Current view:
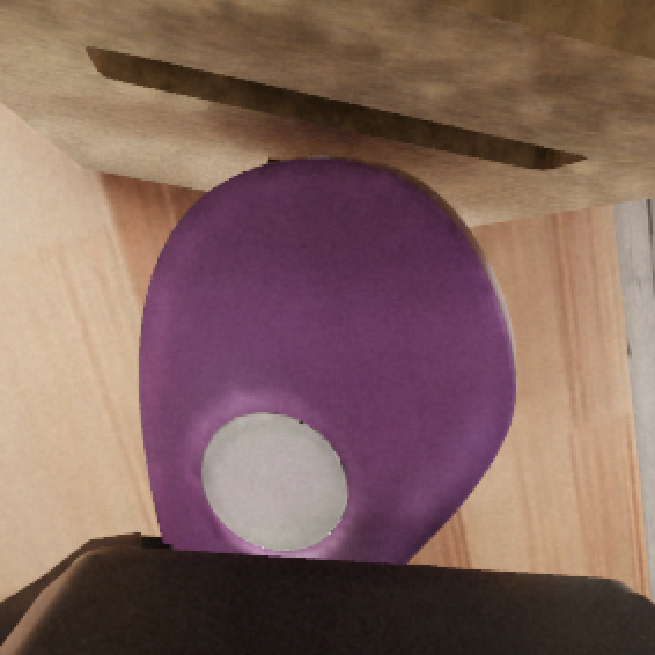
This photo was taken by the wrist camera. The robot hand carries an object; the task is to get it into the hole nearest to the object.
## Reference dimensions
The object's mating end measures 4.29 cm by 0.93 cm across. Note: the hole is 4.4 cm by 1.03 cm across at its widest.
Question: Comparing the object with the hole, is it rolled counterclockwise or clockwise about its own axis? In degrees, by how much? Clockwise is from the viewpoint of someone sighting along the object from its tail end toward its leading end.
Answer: 22° counterclockwise

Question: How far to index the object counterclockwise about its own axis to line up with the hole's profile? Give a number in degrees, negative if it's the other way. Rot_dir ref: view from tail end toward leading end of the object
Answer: -22

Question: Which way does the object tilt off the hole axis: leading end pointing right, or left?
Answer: Left

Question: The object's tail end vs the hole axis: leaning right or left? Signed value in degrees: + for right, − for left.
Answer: 3

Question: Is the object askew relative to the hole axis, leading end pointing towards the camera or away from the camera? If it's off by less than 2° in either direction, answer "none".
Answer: Towards

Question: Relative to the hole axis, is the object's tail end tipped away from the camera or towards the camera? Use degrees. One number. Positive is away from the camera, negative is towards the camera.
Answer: 10

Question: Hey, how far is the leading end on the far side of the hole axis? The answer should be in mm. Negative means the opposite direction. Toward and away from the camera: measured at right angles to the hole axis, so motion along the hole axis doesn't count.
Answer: 7.2

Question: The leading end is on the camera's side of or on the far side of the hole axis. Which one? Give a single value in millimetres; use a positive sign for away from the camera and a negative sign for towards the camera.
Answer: 7.2
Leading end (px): (345, 156)
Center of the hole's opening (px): (347, 117)
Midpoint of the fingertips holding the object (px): (282, 627)
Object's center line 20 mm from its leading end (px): (327, 348)
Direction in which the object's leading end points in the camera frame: [0.10, -0.91, -0.41]
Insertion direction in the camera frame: [0.16, -0.96, -0.23]
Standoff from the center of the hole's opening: 2.1 mm
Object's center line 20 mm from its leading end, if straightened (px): (316, 353)
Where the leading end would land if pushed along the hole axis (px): (348, 135)
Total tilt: 11°
